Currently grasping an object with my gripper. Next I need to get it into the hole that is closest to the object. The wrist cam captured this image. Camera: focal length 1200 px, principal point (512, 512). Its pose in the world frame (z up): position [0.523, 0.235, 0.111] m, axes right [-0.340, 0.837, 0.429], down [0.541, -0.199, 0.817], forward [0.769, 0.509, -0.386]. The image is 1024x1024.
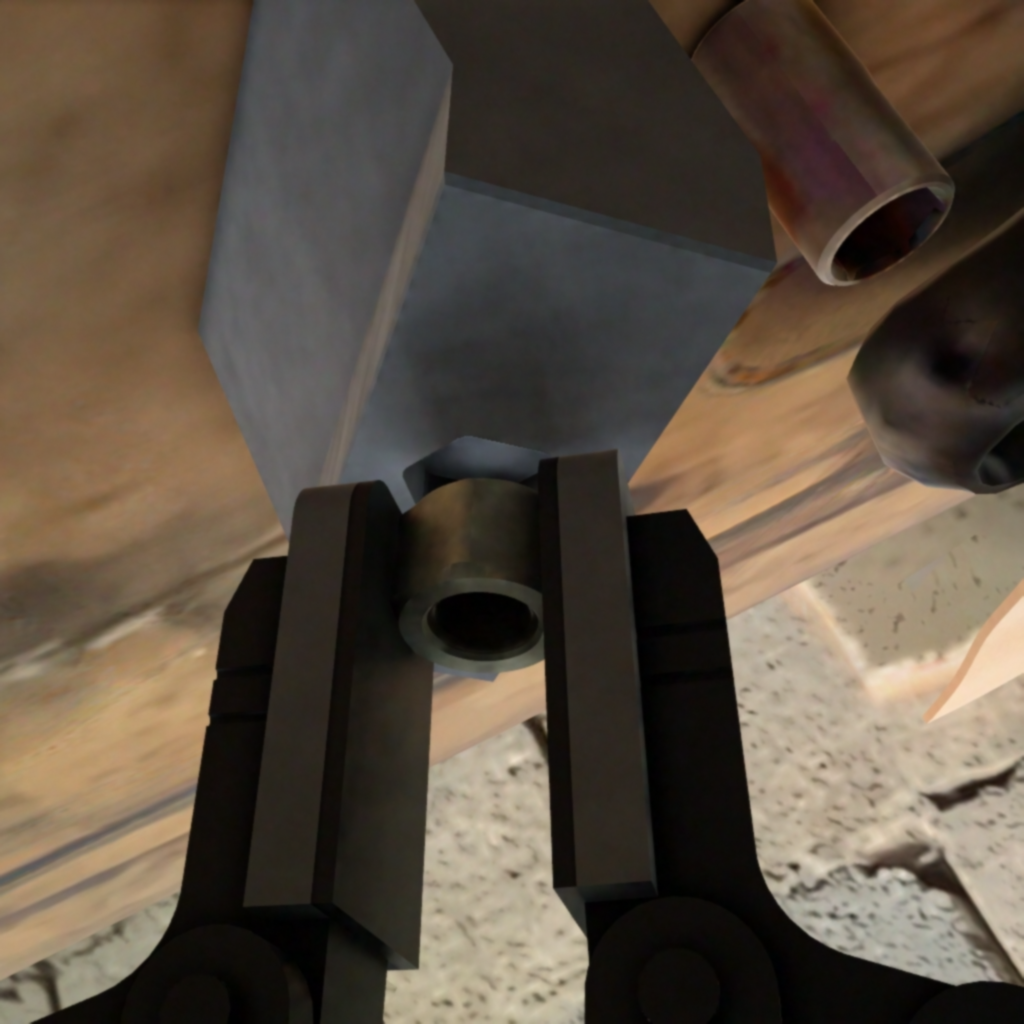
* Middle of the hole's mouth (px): (485, 489)
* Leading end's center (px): (487, 530)
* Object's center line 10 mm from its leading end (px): (482, 618)
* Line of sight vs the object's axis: 51°
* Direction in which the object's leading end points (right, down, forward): [0.03, -0.76, 0.64]
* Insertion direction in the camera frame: [0.02, -0.81, 0.58]
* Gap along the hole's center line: 11.0 mm
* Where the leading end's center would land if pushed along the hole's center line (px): (491, 438)
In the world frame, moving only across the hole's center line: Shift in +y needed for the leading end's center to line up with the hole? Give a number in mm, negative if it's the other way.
1.9
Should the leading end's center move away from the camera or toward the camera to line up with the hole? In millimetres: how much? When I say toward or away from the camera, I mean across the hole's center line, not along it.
Away, 8.4 mm
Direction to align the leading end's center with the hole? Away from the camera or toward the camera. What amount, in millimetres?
Away, 8.4 mm
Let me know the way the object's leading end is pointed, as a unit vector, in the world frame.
[0.07, 0.50, -0.86]
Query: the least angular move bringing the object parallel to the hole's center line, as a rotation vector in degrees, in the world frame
[-2, 4, 2]
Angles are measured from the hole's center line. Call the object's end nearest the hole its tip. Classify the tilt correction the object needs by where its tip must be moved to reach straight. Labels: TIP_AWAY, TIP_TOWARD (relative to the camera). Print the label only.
TIP_TOWARD
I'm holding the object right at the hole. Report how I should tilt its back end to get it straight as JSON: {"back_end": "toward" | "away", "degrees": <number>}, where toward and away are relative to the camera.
{"back_end": "away", "degrees": 4}
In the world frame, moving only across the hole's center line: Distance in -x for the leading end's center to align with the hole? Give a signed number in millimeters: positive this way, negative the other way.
-8.1
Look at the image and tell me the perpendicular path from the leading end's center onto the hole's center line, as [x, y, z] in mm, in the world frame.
[8.1, 1.9, 1.0]
